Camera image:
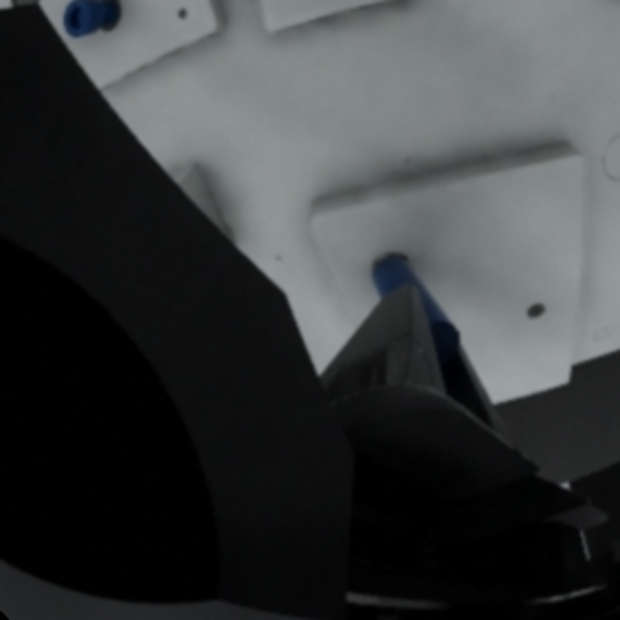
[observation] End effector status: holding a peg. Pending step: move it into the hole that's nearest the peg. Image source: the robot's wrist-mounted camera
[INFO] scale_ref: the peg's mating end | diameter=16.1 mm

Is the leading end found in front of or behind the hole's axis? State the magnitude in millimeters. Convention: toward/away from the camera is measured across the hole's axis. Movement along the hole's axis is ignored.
In front, 0.1 mm

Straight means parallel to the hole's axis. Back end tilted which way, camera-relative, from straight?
Toward the camera.

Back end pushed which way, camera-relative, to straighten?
Away from the camera.

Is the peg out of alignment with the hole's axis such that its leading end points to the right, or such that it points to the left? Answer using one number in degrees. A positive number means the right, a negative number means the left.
-12

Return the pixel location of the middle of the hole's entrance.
[392, 270]

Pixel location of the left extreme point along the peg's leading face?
[371, 278]

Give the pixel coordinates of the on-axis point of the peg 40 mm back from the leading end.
[424, 329]

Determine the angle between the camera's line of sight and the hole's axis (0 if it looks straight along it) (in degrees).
38°

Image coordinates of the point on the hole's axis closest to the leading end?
[392, 275]

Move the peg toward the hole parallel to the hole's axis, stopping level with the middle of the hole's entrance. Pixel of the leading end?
[391, 270]

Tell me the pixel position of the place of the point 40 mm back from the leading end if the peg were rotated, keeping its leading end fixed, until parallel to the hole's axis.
[398, 355]

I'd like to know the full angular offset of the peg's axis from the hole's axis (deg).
18°
